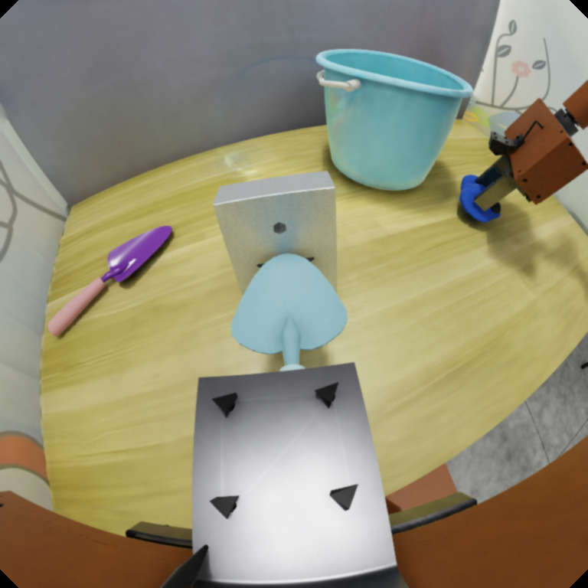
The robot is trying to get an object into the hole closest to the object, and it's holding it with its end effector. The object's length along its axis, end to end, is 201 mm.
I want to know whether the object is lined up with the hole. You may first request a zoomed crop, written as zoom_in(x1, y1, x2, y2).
zoom_in(170, 190, 370, 390)
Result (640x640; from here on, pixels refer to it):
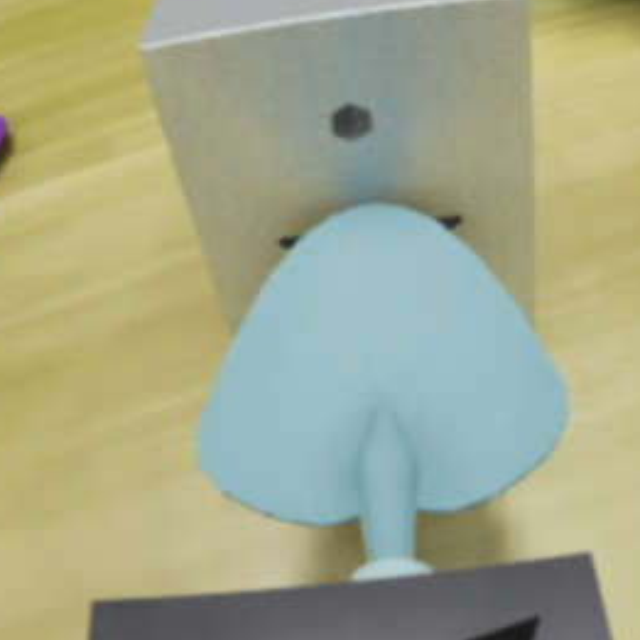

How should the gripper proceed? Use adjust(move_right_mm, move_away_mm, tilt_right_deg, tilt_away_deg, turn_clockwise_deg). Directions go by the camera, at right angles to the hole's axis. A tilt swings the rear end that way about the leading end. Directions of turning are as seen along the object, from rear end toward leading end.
adjust(0.6, 12.1, -1, -2, 0)

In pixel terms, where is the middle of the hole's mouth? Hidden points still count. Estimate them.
[371, 242]

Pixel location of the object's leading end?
[366, 206]

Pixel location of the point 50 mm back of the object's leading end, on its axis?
[378, 356]

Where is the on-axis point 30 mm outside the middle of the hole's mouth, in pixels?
[377, 324]

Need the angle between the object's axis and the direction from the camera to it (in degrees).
39°

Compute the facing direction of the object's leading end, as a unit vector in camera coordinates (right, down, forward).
[-0.07, -0.73, 0.68]

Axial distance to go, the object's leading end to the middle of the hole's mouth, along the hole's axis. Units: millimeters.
0 mm

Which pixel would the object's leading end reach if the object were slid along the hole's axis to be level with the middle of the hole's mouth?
[366, 206]

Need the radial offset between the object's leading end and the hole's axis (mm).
12 mm
